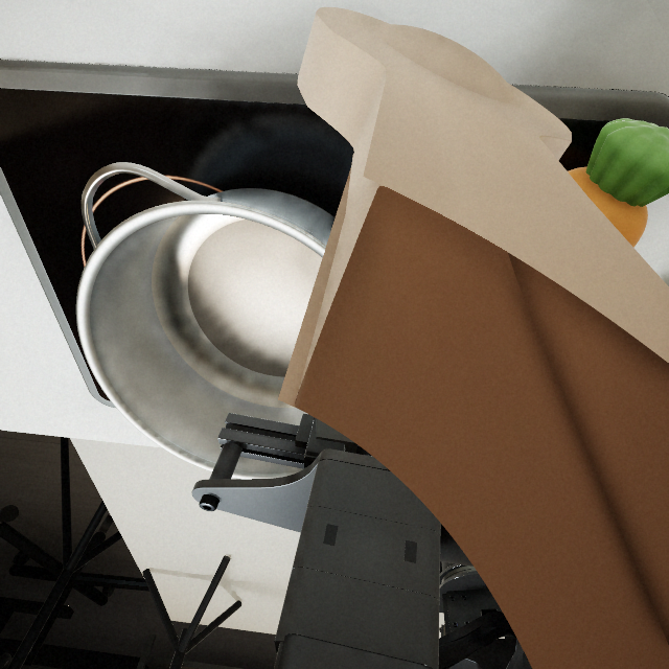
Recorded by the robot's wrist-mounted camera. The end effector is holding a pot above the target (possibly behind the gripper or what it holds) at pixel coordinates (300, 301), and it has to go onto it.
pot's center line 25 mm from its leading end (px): (254, 331)
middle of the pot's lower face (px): (271, 304)
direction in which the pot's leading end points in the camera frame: [0.17, -0.50, 0.85]
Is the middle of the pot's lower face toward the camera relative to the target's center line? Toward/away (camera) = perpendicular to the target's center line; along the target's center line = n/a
yes
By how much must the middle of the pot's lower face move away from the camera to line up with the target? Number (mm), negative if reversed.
1.8
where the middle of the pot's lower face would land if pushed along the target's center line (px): (277, 290)
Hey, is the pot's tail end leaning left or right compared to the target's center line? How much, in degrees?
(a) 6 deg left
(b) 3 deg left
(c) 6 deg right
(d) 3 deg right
a
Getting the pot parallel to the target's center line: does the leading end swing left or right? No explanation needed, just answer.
left
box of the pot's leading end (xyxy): [172, 199, 375, 388]
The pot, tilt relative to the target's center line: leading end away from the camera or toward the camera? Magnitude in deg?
6 deg away
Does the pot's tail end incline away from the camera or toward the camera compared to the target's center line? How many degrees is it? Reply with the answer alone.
6 deg toward
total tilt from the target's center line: 8 deg
